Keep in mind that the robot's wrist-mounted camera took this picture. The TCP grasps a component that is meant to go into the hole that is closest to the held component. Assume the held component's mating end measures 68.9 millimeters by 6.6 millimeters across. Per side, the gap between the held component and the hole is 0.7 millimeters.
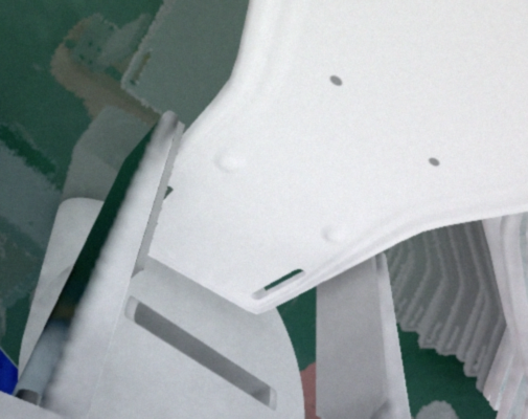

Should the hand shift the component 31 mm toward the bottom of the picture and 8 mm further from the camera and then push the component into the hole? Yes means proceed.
No. Tilt the component's tail end 4.1 deg toward the bottom of the picture and 5.2 deg further from the camera, pivoting on its leading end. Then make that move, and guide it straight in.
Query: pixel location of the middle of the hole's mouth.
[207, 356]
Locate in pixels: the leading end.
[186, 269]
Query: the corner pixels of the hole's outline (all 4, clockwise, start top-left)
[138, 300], [270, 387], [269, 406], [132, 320]
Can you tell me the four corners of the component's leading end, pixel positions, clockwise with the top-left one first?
[111, 218], [255, 301], [254, 316], [106, 233]
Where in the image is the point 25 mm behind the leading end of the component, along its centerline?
[231, 237]
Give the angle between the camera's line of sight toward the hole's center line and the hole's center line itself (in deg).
47.9 deg
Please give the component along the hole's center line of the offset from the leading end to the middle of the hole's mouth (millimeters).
15 mm
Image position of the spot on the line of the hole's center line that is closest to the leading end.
[237, 344]
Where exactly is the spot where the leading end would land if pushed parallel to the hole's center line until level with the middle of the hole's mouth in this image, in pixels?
[159, 285]
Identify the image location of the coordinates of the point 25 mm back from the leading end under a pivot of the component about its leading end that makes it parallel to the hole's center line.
[237, 240]
